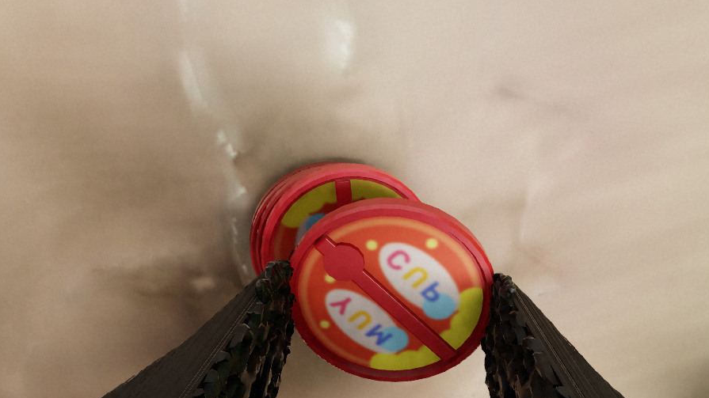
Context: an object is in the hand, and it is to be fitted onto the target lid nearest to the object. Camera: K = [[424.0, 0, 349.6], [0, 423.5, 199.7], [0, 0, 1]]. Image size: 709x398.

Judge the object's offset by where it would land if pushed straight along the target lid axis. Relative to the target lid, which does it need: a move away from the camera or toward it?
toward
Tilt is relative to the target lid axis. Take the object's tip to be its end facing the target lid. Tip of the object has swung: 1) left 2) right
2
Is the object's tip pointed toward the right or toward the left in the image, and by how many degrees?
Toward the right, 15°
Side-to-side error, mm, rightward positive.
5.7 mm
